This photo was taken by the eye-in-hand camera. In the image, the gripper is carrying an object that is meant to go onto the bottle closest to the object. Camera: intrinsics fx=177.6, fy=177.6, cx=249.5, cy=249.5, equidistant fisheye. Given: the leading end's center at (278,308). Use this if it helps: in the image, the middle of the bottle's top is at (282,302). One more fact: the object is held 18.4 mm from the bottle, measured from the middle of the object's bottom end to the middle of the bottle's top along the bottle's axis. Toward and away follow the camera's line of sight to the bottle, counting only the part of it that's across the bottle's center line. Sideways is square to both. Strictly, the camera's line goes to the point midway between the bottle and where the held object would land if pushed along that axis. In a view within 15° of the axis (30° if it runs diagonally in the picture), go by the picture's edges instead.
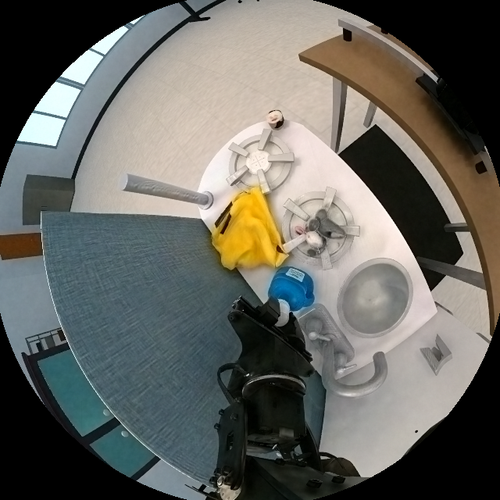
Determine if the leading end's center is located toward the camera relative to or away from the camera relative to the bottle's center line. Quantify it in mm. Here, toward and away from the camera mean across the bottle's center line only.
Away, 0.9 mm
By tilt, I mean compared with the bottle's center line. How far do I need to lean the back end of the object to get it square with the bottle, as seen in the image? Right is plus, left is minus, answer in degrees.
-16°
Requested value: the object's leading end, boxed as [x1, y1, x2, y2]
[268, 298, 289, 317]
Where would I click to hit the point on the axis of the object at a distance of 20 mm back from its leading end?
(279,317)
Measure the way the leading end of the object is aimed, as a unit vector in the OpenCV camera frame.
[0.11, -0.18, 0.98]
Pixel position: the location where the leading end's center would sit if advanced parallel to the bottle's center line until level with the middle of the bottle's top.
(282,302)
